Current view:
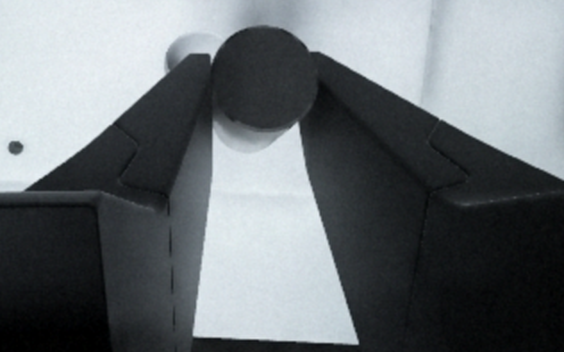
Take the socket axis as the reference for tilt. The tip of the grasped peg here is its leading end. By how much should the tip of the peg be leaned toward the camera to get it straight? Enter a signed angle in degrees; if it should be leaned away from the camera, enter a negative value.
27°
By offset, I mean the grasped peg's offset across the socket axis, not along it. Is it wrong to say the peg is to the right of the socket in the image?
No
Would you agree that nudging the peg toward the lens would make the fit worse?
No
